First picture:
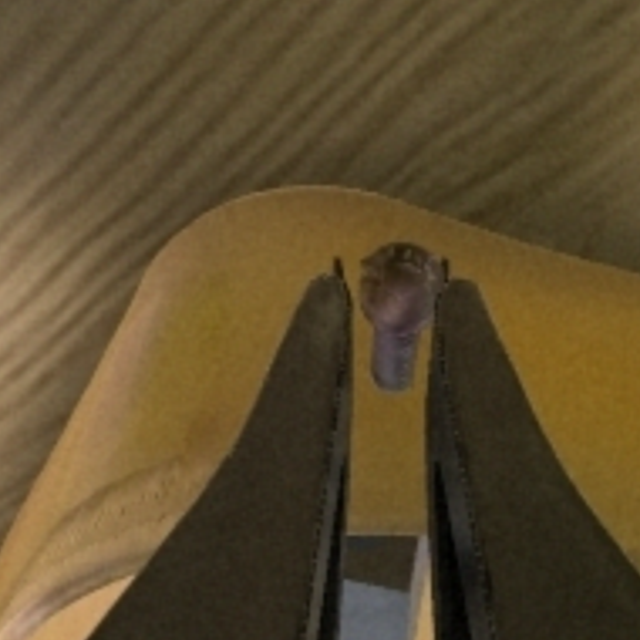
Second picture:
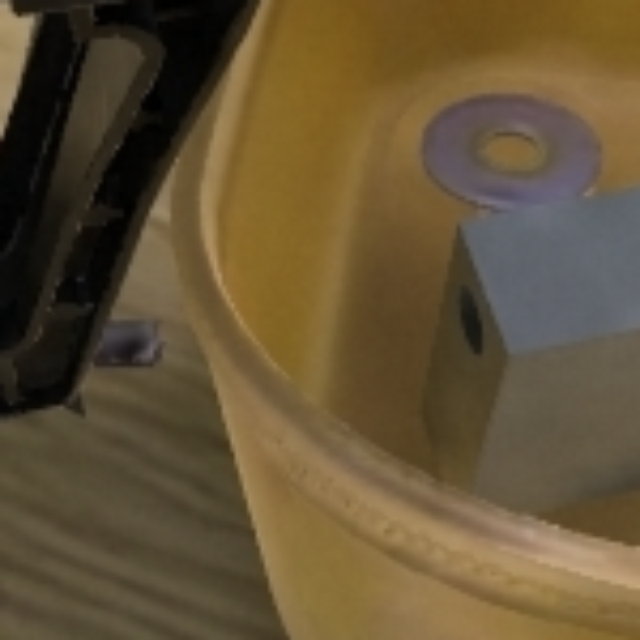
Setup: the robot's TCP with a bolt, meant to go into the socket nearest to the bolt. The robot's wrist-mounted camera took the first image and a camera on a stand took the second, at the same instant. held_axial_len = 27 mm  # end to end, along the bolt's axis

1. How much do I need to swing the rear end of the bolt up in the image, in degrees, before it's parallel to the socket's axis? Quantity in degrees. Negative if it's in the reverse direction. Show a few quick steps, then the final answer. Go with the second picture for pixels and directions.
Leading end at (162, 342)
10 mm back along its center line: (75, 347)
If it were straight, that would be at (76, 359)
The difference has a component of 11.9 px up in the image
At about 8.85 px/mm, that's 11.9 / 8.85 = 1.3 mm
Its rear end leans asin(1.3 / 10) = 7° that way, so its leading end points down in the image
Answer: -7
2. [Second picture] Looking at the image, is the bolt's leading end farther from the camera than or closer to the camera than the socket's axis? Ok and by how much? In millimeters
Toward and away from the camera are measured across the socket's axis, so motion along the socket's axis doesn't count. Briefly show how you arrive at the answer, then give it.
The second picture: leading end at (162, 342), socket at (470, 320)
The first picture: leading end at (392, 377), socket at (361, 521)
Let g be the gap along the axis, d the offset away from the second picture's camera, and s the offset downward in the second picture
s ≈ -4.3 mm
In the second picture it looks 35.1 mm out along the axis: 0.96 g + 0.26 d = 35.1
In the first picture it looks 4.0 mm across the axis (right is positive): 0.66 d - 0.75 s = 4.0
Solving: g = 36.2 mm, d = 1.2 mm
Answer: farther, 1.2 mm
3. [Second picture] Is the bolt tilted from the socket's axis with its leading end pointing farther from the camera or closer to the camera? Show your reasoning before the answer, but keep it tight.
If it were straight, the bolt would be seen about 88° from end-on
It's seen about 79° from end-on
Its rear end leans 88 - 79 = 9° closer to the camera, so its leading end points farther from the camera
Answer: farther
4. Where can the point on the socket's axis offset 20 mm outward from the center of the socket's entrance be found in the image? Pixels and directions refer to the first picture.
(360, 439)
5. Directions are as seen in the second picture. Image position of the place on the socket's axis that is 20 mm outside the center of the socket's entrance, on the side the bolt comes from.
(306, 352)
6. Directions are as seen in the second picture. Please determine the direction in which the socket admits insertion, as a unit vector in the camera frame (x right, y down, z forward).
[0.97, -0.17, 0.16]
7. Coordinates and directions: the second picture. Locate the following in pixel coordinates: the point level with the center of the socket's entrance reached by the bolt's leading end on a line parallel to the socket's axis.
(460, 284)
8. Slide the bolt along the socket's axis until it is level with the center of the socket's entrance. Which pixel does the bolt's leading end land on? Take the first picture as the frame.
(390, 534)
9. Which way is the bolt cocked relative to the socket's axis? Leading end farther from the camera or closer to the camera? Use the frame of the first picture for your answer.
farther
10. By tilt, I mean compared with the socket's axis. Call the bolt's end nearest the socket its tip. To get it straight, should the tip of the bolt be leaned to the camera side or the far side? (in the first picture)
Lean it 12° to the camera side.
